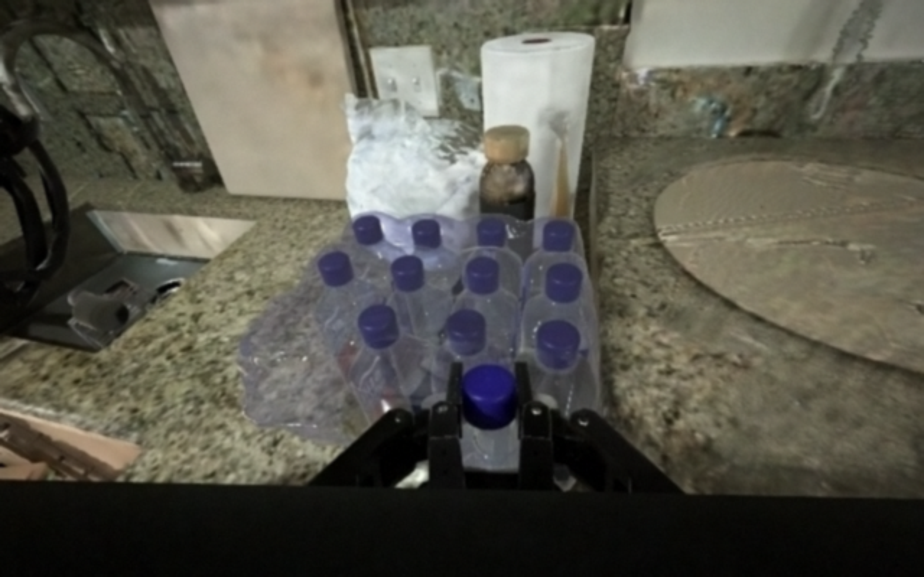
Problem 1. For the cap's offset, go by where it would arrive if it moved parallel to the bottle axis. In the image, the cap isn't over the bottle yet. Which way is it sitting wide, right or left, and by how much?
Left, 2.7 mm
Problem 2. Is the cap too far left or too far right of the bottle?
left
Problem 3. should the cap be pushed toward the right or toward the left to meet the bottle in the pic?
toward the right
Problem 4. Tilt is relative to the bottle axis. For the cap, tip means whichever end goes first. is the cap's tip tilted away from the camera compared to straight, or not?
no
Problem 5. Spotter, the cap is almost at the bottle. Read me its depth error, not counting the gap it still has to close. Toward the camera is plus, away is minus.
-1.8 mm
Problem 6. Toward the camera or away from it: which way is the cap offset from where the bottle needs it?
Away
